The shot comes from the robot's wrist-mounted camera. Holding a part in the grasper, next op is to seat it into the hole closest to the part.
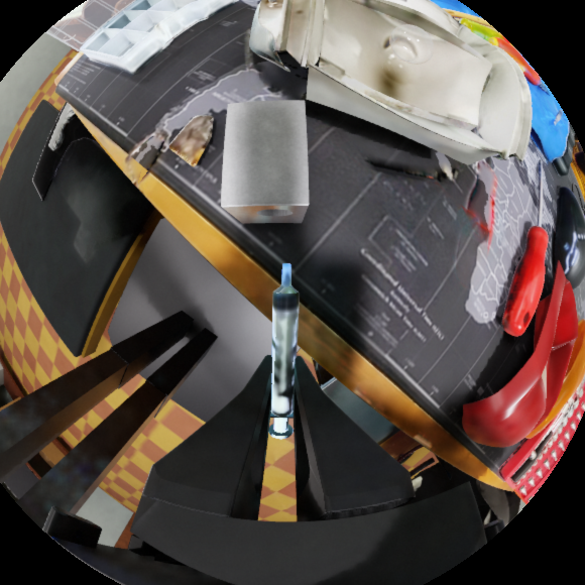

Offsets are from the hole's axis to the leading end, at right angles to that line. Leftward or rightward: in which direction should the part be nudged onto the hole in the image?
Leftward
